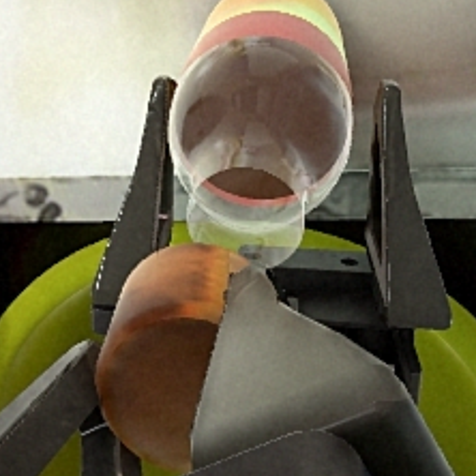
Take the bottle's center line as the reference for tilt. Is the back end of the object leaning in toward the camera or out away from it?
toward
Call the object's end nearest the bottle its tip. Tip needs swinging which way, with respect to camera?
Toward the camera.
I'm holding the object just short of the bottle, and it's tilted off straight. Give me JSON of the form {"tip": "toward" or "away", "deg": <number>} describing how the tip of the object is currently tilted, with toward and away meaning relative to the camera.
{"tip": "away", "deg": 8}
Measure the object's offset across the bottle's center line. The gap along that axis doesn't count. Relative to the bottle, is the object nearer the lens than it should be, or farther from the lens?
Farther
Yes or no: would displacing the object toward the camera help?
Yes
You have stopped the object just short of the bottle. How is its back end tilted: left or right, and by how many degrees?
Right, 2°
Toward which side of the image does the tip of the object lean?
Left
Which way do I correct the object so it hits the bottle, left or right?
right
